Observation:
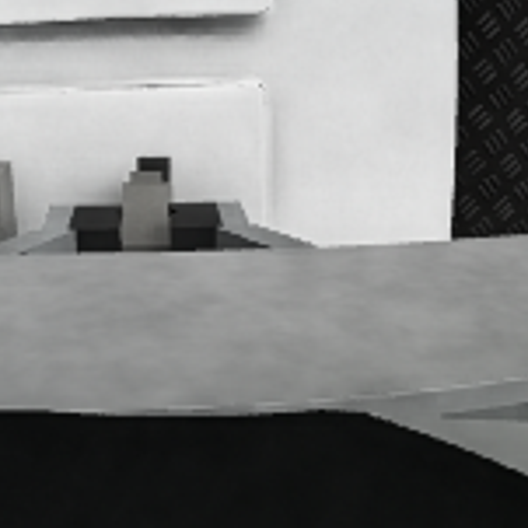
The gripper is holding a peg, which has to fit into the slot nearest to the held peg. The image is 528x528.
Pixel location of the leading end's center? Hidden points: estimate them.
[145, 209]
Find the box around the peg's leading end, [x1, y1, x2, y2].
[130, 171, 161, 246]
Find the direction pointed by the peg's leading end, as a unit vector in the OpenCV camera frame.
[-0.01, -0.35, 0.94]
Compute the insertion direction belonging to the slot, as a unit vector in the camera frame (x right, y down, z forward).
[-0.02, -0.18, 0.98]
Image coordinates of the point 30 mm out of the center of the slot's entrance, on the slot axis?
[158, 239]
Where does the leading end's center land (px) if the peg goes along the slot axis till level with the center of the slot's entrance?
[145, 207]
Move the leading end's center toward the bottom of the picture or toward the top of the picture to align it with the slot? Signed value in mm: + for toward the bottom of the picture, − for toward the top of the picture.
-1.8
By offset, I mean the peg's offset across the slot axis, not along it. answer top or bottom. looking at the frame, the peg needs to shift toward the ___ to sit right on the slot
top
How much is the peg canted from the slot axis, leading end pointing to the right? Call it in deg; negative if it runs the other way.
0
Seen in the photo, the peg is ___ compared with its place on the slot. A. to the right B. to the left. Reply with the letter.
B
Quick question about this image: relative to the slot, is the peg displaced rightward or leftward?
It's displaced leftward.
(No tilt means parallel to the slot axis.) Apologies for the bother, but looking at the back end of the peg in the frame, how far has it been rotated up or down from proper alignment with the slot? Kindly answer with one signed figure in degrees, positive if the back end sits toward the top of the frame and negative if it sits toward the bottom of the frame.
-10°
